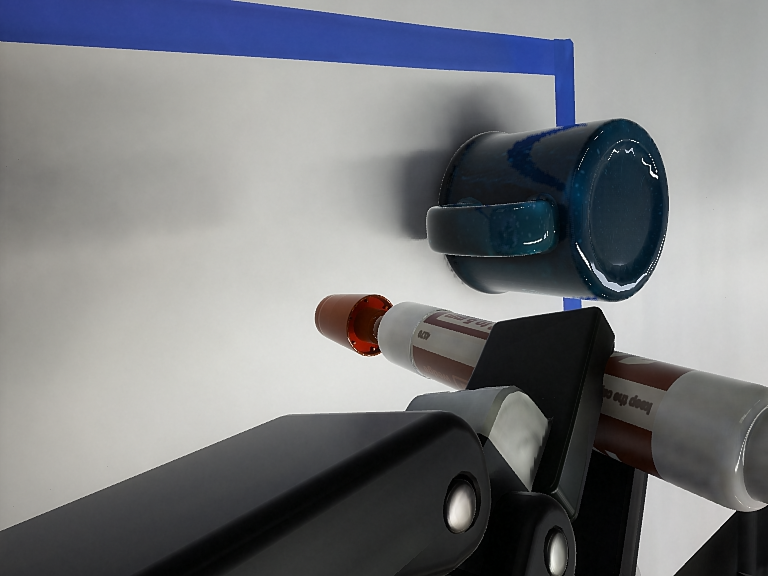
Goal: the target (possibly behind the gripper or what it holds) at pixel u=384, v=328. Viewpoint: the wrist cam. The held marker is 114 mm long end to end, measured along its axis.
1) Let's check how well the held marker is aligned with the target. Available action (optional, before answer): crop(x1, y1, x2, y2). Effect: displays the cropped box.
crop(330, 230, 530, 430)
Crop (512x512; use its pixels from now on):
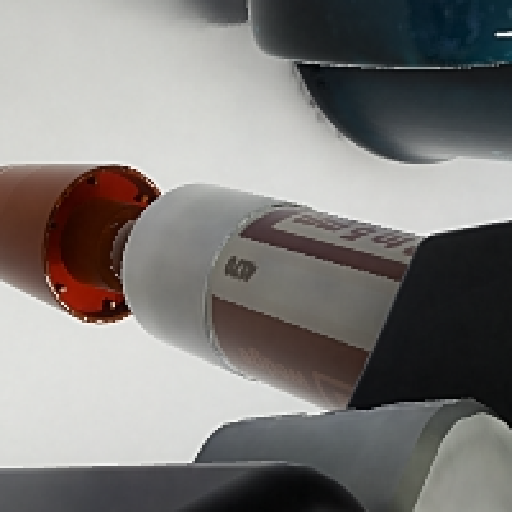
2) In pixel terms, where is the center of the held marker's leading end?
(192, 264)
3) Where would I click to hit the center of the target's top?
(138, 251)
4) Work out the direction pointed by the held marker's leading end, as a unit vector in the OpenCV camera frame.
[-0.49, -0.10, 0.87]
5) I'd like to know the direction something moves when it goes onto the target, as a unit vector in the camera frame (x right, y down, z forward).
[-0.60, -0.08, 0.79]
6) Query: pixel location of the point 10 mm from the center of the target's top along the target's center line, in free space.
(193, 264)
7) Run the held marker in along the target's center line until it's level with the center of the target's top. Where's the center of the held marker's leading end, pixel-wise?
(135, 251)
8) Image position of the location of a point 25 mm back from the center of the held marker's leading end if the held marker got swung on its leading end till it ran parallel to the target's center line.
(361, 304)
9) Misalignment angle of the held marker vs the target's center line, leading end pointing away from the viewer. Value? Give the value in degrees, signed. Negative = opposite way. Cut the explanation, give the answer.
7
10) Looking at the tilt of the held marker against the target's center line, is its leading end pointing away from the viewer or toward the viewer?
Away
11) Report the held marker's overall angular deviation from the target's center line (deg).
8°
